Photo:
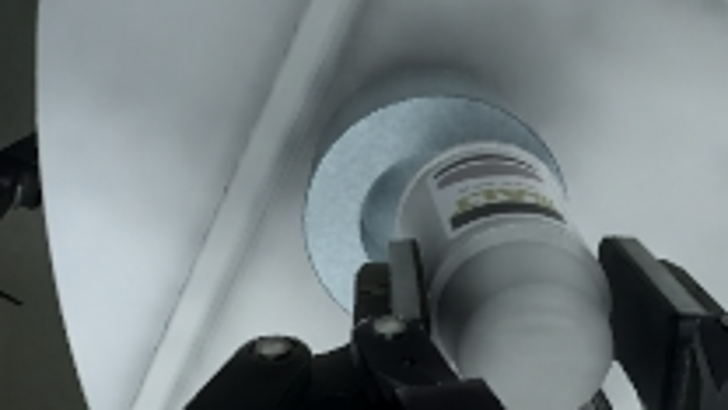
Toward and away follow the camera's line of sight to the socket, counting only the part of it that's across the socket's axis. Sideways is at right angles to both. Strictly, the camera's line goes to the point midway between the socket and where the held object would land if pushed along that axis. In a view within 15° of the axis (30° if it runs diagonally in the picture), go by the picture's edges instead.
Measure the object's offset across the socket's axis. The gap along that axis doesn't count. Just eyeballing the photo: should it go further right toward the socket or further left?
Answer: It should go further left.
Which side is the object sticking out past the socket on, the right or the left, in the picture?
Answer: right
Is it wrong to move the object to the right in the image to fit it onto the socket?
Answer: Yes
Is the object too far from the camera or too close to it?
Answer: Too close to the camera, by 7 mm.
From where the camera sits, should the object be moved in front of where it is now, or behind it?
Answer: behind
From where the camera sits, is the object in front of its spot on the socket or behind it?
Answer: in front
